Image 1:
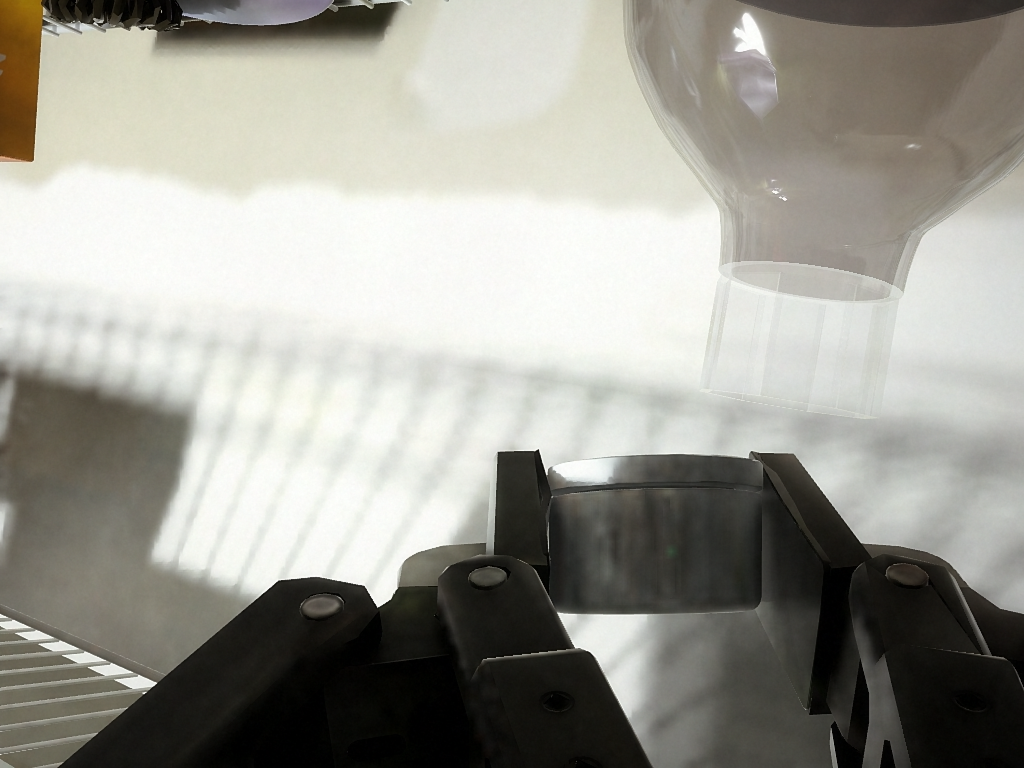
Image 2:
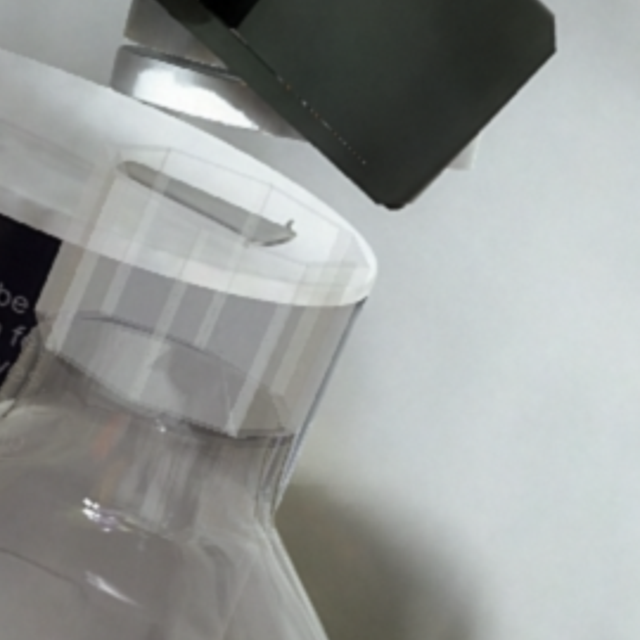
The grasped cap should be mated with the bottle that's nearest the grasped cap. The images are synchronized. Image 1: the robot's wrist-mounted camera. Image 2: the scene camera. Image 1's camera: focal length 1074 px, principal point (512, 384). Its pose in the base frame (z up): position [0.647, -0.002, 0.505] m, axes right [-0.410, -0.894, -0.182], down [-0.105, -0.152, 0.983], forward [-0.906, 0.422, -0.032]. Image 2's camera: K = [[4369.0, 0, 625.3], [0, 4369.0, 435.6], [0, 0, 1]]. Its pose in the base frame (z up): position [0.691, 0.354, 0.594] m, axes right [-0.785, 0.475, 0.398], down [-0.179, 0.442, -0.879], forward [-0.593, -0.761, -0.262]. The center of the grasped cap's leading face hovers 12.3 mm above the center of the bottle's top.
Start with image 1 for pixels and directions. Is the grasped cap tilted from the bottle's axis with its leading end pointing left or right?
left
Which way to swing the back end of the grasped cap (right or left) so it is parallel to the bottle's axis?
left
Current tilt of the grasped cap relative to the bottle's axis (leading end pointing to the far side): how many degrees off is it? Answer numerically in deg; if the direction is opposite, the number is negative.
7
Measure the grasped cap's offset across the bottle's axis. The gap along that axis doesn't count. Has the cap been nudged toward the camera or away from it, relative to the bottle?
Toward it
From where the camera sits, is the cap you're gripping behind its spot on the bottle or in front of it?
In front
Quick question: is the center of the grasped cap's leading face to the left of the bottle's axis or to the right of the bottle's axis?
left
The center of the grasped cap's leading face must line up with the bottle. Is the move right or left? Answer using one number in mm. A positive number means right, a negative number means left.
17
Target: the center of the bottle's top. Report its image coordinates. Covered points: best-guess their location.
(785, 405)
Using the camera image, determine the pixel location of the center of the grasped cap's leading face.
(653, 466)
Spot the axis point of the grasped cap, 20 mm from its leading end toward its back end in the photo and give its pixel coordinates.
(658, 607)
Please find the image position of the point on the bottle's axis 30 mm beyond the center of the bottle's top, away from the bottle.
(749, 608)
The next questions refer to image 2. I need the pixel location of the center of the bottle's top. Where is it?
(237, 204)
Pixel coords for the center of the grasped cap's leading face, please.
(291, 130)
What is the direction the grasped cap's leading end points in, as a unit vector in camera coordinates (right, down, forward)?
[-0.22, 0.97, 0.11]
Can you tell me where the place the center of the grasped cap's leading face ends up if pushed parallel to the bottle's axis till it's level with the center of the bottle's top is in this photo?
(237, 258)
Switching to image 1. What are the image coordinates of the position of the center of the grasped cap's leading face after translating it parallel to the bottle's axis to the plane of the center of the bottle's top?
(668, 383)
